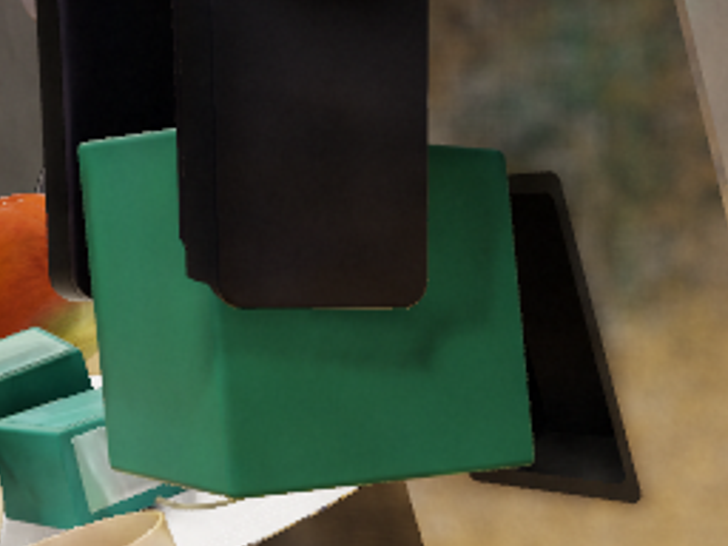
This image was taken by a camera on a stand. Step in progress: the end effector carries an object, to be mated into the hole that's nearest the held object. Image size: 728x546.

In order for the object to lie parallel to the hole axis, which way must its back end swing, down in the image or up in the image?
Down
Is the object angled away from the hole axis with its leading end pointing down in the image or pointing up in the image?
Down
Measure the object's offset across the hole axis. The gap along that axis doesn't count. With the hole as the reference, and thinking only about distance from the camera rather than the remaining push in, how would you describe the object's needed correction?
Further from the camera
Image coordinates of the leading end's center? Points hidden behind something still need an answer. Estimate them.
(450, 306)
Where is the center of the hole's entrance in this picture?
(510, 338)
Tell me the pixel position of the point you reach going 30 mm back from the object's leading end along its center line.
(196, 299)
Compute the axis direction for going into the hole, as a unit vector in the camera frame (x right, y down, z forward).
[0.68, -0.31, 0.67]
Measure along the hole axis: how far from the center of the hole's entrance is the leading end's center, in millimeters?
10.7 mm
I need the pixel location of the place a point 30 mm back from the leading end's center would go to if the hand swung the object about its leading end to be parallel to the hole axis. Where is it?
(217, 379)
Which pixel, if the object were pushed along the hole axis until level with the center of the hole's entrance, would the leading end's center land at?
(517, 284)
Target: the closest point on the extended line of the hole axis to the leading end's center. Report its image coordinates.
(444, 361)
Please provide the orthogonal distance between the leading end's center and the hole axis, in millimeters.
6.3 mm
